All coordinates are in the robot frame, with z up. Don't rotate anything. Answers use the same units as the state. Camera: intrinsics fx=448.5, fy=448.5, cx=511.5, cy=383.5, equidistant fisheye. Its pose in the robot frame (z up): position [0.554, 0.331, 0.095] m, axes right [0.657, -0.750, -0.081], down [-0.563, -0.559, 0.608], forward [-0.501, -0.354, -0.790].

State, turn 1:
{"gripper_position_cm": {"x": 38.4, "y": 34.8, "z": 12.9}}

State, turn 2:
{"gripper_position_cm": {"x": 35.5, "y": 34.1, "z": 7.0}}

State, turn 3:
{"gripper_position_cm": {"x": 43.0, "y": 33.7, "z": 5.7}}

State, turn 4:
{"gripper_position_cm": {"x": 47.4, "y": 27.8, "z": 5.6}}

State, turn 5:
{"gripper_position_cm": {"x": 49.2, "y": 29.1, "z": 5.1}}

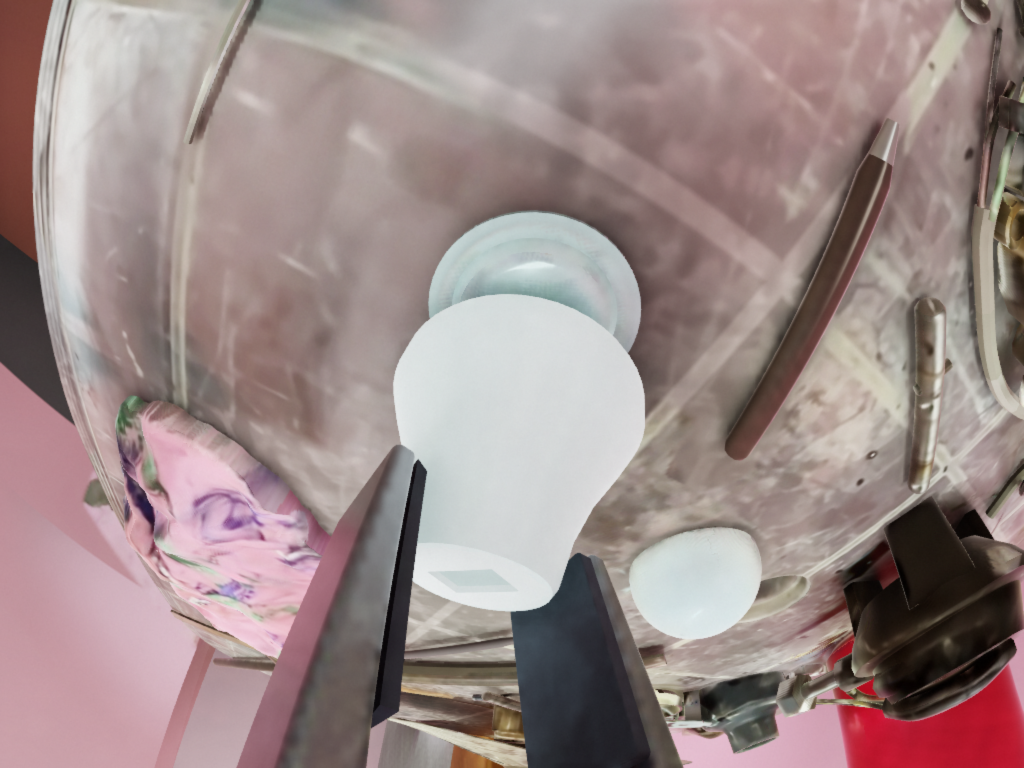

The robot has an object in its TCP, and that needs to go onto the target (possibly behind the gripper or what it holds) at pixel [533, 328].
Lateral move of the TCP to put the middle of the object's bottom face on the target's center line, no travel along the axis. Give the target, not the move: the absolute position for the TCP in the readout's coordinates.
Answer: {"x": 50.6, "y": 30.0, "z": 5.1}
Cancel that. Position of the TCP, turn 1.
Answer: {"x": 38.4, "y": 34.8, "z": 12.9}
